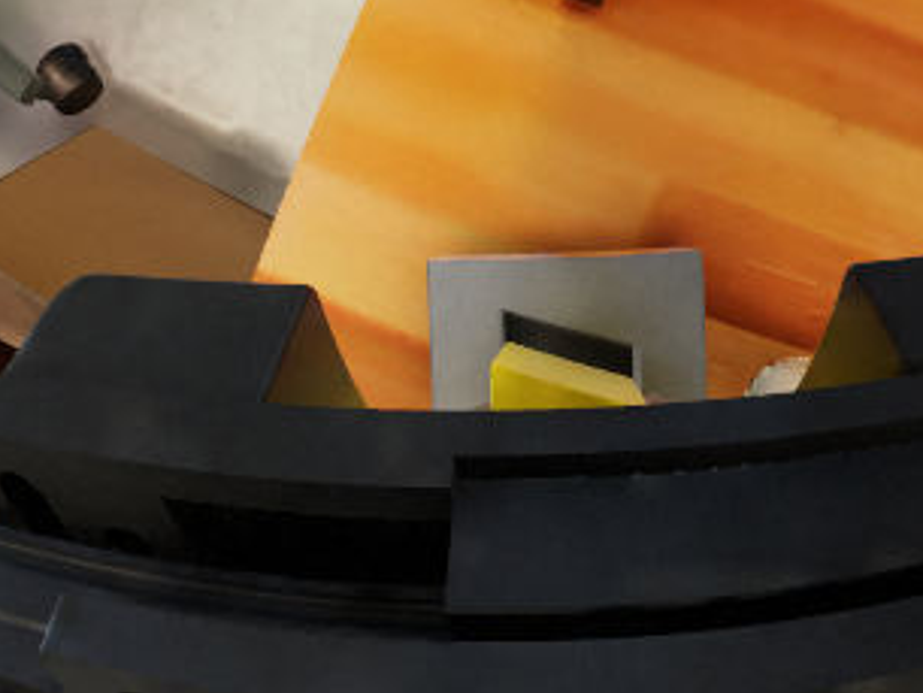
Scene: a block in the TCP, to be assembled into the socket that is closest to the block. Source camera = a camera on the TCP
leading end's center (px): [572, 446]
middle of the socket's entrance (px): [572, 420]
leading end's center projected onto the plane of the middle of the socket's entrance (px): [572, 443]

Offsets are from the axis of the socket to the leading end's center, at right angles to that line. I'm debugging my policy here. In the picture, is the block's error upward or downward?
Downward

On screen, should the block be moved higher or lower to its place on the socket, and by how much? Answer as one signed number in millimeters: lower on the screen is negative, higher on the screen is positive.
+5.3 mm

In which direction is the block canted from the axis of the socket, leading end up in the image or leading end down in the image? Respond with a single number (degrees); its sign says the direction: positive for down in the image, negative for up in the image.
3
